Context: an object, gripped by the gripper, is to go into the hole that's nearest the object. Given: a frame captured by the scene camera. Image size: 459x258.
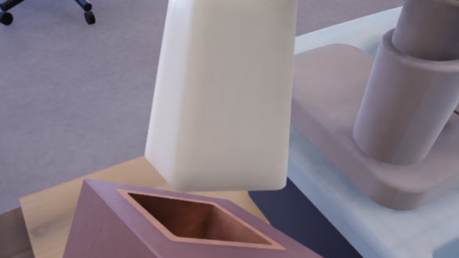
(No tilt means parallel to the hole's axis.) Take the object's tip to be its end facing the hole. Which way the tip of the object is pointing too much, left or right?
It points too much to the right.
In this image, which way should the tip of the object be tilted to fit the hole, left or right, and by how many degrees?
Left, 10 degrees
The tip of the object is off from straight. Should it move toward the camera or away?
toward
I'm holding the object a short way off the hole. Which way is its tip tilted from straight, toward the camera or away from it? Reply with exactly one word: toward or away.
away
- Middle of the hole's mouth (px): (197, 217)
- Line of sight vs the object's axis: 74°
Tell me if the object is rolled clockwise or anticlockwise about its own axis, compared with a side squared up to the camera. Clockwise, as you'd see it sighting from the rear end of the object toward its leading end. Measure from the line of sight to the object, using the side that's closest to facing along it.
Anticlockwise
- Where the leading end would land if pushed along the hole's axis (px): (197, 217)
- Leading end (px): (210, 174)
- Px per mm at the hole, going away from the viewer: 0.8
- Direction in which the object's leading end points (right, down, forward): [-0.10, 0.97, 0.22]
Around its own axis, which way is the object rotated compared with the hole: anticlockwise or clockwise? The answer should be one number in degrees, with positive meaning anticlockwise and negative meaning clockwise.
-10
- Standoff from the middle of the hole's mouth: 14.7 mm
